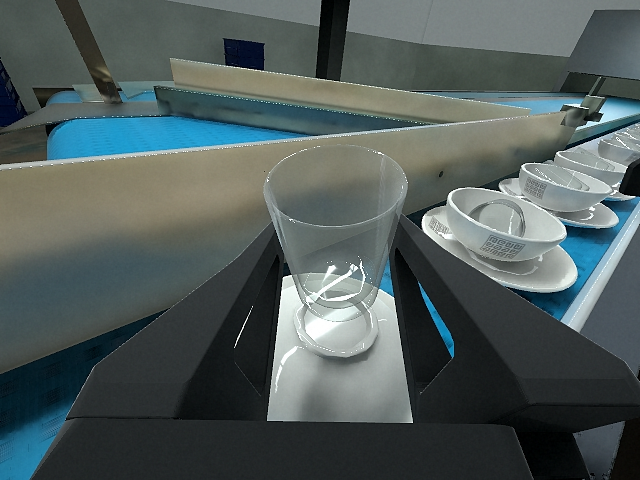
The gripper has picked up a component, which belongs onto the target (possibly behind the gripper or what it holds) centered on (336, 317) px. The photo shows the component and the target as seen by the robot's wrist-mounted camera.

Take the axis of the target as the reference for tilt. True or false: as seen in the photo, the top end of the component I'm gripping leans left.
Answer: True

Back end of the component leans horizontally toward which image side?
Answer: Left

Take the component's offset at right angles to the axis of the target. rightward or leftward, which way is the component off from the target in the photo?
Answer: leftward

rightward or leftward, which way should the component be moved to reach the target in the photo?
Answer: rightward

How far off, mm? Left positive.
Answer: 2.5 mm

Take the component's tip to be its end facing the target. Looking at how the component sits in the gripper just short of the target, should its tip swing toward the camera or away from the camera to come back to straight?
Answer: Its tip should swing 13° toward the camera.

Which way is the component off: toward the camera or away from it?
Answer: Away from the camera, 6.0 mm.
